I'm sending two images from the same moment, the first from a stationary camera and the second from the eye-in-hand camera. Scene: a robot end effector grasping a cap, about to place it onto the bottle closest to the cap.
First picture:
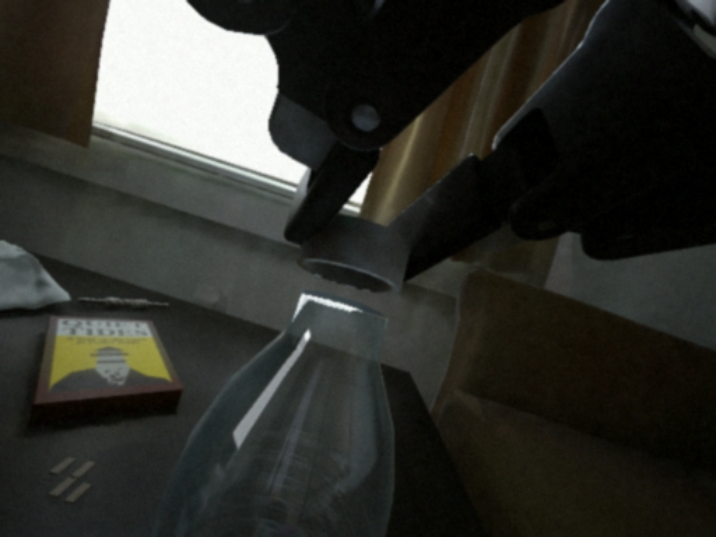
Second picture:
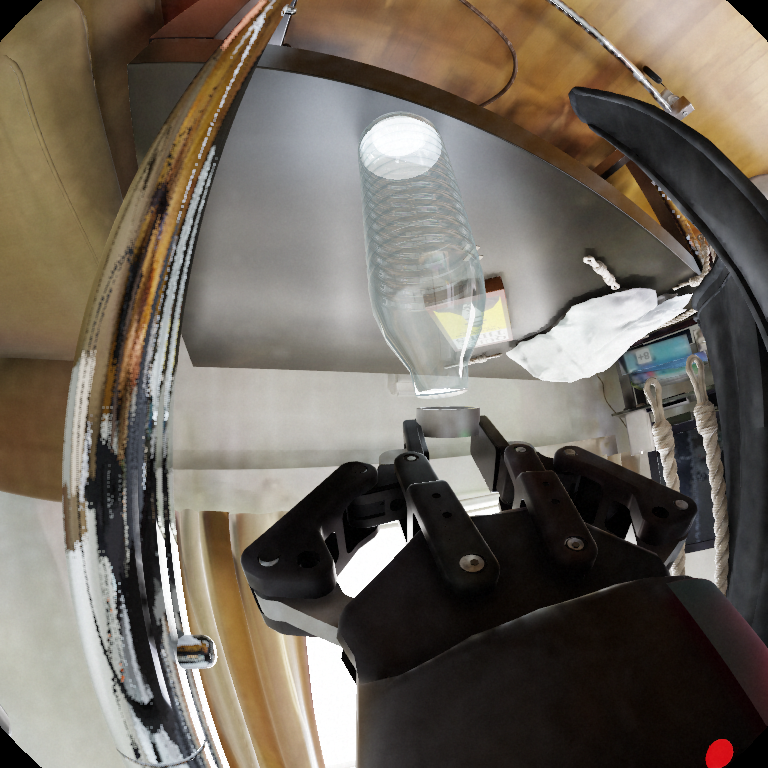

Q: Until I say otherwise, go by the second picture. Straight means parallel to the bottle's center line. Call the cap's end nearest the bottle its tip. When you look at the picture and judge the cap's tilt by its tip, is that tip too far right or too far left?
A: The tip is too far right.
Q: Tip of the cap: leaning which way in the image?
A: Right
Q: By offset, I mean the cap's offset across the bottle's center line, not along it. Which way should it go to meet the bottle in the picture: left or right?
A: Left
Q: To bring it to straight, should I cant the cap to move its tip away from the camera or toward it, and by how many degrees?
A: Tip away from the camera, 14.0°
